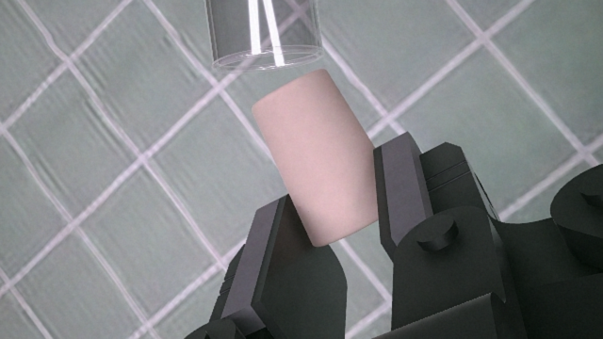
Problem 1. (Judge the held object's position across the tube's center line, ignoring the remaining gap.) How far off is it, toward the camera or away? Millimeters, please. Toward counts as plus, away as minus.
-4.3 mm

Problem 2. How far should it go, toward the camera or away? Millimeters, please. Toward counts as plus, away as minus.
+4.3 mm

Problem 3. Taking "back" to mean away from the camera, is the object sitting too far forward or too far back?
too far back

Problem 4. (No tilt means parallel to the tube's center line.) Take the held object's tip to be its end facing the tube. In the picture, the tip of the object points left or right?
left

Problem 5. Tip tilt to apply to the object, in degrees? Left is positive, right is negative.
-20°

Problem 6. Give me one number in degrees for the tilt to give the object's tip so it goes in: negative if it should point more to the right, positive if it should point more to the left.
-20°

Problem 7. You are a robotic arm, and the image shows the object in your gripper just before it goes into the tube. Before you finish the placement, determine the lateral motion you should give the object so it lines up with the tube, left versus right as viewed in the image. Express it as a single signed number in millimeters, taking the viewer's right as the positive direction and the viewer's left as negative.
-2.7 mm

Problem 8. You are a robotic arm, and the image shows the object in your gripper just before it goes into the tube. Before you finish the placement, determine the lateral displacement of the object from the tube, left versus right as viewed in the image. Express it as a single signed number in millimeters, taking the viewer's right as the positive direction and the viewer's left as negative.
+2.7 mm
